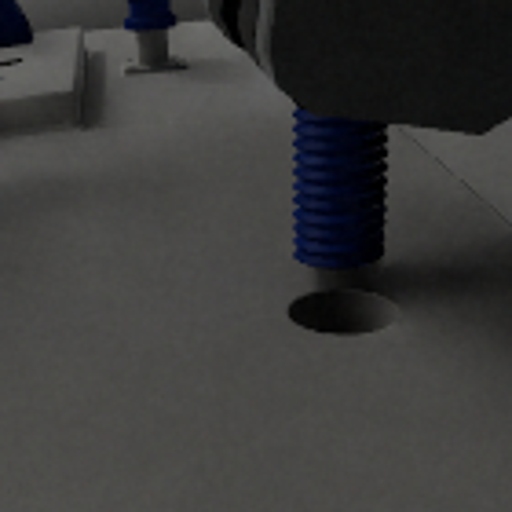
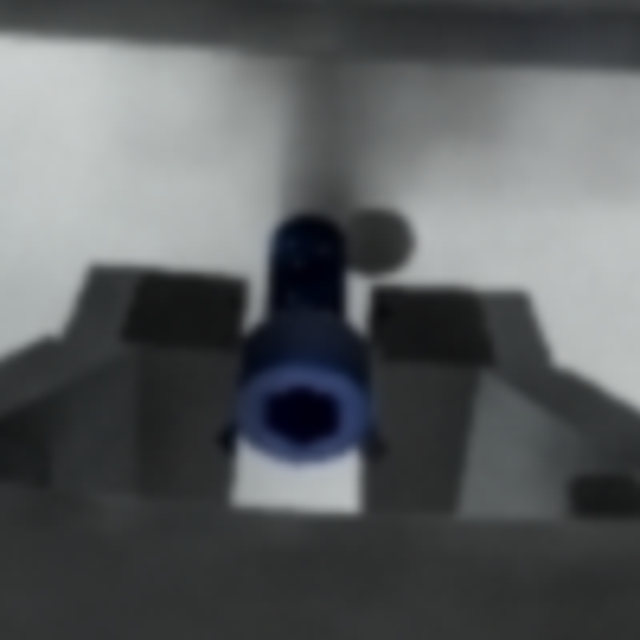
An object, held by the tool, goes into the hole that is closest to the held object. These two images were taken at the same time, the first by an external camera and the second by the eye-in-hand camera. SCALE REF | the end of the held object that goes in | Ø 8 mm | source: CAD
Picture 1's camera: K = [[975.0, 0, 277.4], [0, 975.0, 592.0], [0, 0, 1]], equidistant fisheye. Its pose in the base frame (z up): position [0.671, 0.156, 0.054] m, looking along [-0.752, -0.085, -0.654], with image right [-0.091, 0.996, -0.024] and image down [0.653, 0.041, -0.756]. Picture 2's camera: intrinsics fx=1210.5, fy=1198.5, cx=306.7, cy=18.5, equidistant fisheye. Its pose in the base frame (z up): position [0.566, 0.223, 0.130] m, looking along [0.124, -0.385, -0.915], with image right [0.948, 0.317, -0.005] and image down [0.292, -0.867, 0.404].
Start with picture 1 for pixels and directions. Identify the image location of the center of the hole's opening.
[343, 309]
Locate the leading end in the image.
[339, 254]
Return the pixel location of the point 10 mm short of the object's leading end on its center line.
[340, 146]
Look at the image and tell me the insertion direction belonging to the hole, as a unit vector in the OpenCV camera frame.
[0.02, 0.76, 0.65]
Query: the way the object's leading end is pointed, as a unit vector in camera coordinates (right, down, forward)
[0.01, 0.77, 0.64]
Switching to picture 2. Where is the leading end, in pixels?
[308, 242]
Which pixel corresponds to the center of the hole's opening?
[374, 243]
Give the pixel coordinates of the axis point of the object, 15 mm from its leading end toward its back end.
[305, 326]
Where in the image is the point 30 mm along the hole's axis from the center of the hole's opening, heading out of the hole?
[388, 430]
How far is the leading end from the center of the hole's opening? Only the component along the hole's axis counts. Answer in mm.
2 mm
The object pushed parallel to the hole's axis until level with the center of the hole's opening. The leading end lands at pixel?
[308, 231]
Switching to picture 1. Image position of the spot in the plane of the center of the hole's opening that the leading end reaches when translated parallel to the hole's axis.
[338, 276]
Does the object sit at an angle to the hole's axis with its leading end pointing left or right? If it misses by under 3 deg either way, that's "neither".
neither
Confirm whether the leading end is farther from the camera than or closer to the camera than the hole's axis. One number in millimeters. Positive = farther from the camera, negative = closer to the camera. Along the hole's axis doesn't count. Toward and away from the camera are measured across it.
7
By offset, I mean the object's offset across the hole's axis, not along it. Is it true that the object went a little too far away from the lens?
Yes
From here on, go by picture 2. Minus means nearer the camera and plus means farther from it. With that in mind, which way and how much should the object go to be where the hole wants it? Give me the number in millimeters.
+2 mm
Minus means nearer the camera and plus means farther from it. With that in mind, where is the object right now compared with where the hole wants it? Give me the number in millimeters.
-2 mm
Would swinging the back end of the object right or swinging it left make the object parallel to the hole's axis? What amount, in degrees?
1 deg right
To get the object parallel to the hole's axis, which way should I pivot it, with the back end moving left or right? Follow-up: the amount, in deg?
1 deg right
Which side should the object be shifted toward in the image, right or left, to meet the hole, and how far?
Right, 7 mm
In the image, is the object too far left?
Yes
